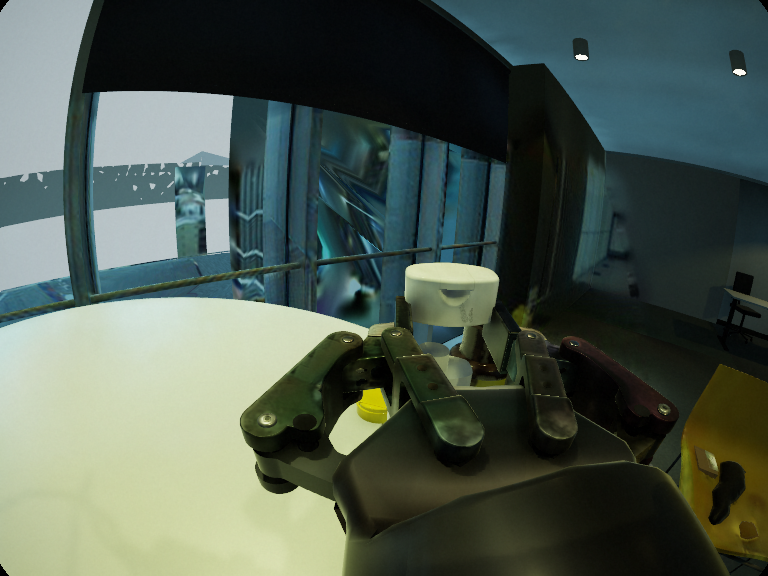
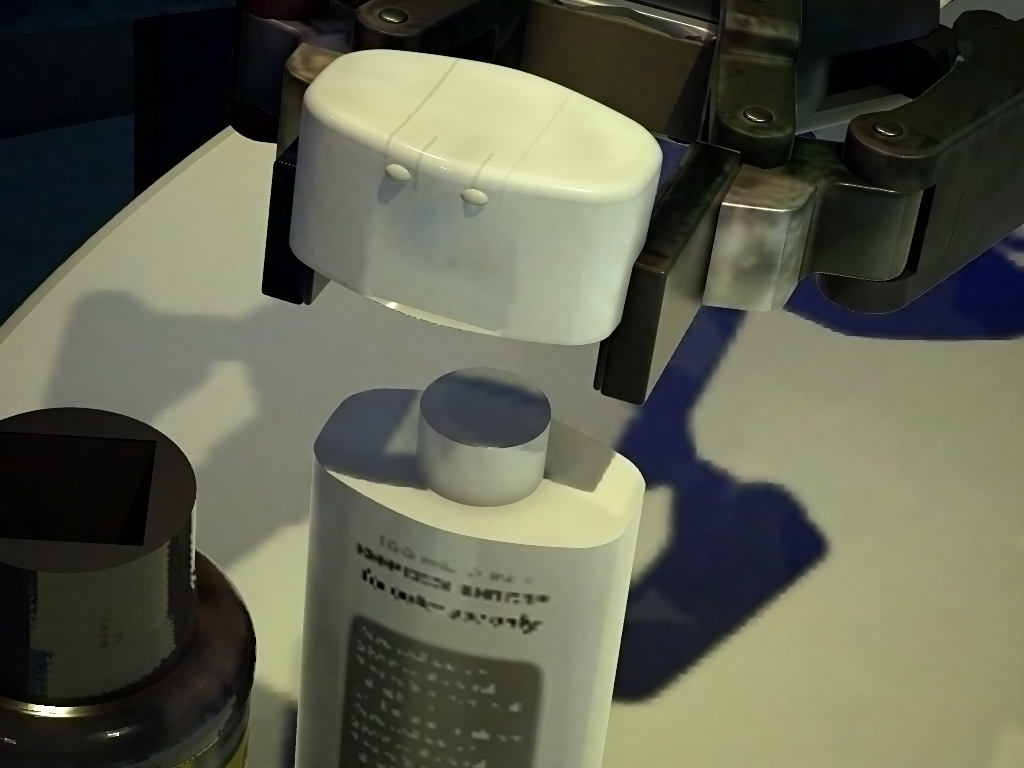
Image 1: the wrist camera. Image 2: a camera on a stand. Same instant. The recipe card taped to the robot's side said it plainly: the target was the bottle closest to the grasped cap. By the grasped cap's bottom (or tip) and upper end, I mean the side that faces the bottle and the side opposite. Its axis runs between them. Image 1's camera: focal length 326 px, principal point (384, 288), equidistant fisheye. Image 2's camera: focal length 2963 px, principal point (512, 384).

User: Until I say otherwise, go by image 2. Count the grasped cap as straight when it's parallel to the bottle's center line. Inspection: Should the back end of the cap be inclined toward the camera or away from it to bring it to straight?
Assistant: The back end should be inclined 4° toward the camera.
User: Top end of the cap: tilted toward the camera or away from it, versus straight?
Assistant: Away
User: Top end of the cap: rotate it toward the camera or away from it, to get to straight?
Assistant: Toward
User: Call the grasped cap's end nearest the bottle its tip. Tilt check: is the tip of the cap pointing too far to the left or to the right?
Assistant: left
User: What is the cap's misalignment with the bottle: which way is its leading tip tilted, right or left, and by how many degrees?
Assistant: Left, 3 degrees
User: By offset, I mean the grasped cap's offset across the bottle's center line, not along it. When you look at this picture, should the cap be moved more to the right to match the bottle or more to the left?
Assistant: right
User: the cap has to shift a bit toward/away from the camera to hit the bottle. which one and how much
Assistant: toward, 2.6 mm
